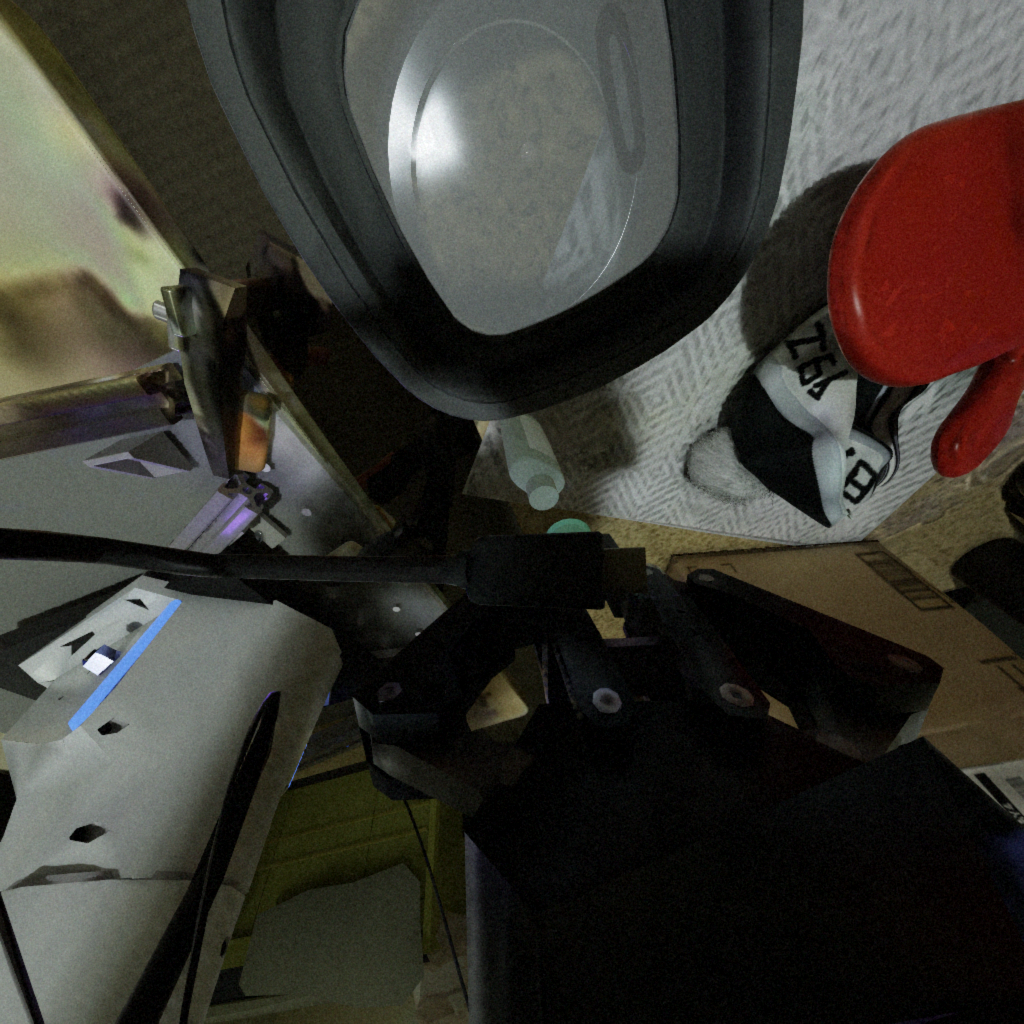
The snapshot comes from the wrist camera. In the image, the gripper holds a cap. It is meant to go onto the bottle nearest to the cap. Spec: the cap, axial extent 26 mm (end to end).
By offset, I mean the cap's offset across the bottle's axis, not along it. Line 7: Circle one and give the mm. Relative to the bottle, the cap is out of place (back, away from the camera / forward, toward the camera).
Forward, toward the camera, 2 mm
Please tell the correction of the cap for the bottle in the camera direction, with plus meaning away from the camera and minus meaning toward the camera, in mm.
+2 mm
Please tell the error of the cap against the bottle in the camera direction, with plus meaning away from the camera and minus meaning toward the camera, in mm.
-2 mm
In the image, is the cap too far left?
No
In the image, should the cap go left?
Yes
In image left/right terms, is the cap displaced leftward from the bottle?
No
